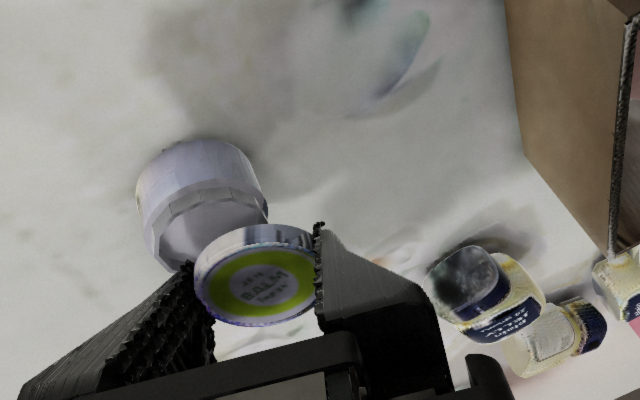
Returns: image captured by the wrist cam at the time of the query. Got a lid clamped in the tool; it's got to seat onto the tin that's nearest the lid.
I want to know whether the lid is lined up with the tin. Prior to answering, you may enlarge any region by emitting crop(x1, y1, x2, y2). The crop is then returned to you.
crop(110, 90, 420, 400)
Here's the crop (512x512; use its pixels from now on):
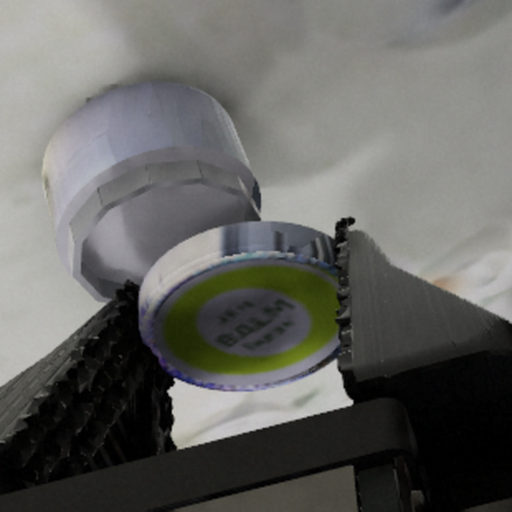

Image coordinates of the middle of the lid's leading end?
(251, 297)

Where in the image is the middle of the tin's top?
(169, 247)

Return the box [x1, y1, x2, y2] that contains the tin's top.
[73, 179, 260, 309]

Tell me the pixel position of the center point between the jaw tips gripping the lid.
(253, 283)

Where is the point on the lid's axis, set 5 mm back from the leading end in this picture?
(253, 319)

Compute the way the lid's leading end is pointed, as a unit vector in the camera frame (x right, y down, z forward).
[-0.13, -0.71, 0.69]

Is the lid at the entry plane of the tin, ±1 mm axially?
no

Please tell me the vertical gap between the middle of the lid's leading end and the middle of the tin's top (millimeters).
12.2 mm

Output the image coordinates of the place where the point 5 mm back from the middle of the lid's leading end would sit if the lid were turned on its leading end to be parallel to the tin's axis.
(259, 319)

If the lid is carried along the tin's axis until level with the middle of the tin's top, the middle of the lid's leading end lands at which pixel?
(233, 248)

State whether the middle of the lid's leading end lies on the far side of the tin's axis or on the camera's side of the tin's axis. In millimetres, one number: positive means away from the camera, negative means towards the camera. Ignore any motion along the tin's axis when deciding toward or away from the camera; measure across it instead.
+6.4

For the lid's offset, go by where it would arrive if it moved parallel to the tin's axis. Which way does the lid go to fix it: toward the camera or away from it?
Toward the camera, 6.4 mm.

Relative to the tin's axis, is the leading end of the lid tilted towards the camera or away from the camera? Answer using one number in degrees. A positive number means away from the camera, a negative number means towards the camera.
+2.9

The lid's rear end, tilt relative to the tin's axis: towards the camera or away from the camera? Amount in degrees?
towards, 2.9°

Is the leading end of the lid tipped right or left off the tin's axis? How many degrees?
right, 11.6°

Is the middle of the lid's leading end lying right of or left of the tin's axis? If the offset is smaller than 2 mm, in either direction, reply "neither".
right

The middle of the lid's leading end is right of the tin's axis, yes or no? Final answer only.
yes
